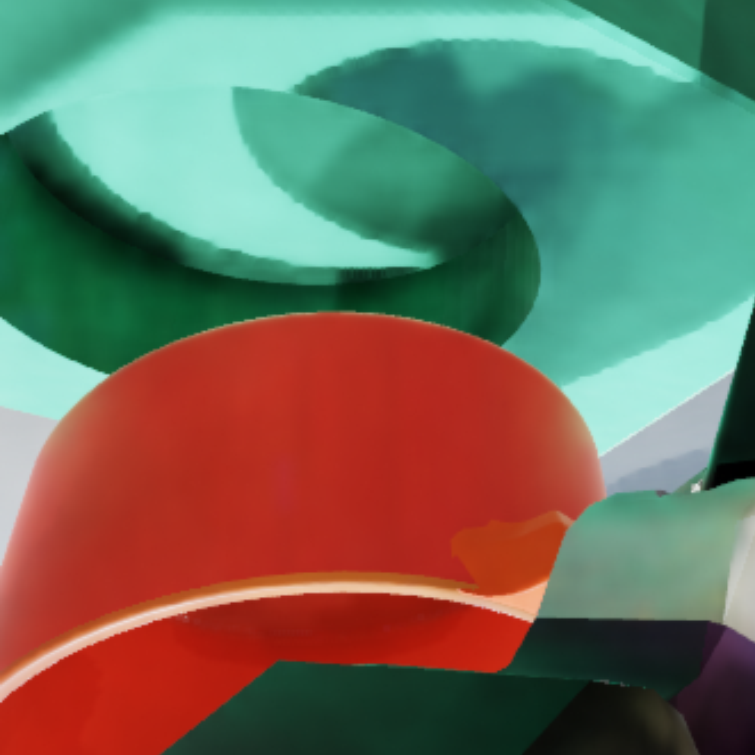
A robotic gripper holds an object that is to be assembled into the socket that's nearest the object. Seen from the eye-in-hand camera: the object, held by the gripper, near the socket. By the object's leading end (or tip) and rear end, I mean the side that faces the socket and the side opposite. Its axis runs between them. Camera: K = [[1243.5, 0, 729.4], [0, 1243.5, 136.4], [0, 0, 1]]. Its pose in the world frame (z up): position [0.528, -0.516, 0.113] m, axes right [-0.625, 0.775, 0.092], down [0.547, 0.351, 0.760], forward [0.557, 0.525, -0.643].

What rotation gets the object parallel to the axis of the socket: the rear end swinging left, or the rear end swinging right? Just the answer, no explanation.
Left
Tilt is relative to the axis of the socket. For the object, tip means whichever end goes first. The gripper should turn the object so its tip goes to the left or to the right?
So the tip goes to the right.
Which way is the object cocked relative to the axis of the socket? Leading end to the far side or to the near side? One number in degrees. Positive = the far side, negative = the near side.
+12
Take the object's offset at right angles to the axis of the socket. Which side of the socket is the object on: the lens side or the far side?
the far side
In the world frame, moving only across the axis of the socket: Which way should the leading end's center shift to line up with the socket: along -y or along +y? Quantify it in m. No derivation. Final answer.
-y, 0.0133 m
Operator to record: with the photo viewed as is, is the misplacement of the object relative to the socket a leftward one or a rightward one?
Rightward
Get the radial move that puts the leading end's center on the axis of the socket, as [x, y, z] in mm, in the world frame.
[-3.5, -13.3, 0.0]
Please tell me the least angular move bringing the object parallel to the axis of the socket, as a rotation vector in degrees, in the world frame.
[-2, 12, 0]
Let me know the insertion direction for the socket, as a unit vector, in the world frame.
[0.00, 0.00, -1.00]
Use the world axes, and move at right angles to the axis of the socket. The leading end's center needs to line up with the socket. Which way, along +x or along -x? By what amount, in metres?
-x, 0.0035 m
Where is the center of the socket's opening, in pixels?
[261, 272]
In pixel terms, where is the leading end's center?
[333, 483]
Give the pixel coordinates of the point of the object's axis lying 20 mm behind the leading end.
[323, 647]
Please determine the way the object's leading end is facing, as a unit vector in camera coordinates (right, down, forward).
[-0.19, -0.62, 0.76]
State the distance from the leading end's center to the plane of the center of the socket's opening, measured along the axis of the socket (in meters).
0.0220 m
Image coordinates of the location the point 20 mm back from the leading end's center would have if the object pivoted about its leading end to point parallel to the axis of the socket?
[311, 665]
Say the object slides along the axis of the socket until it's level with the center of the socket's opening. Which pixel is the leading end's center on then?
[353, 317]
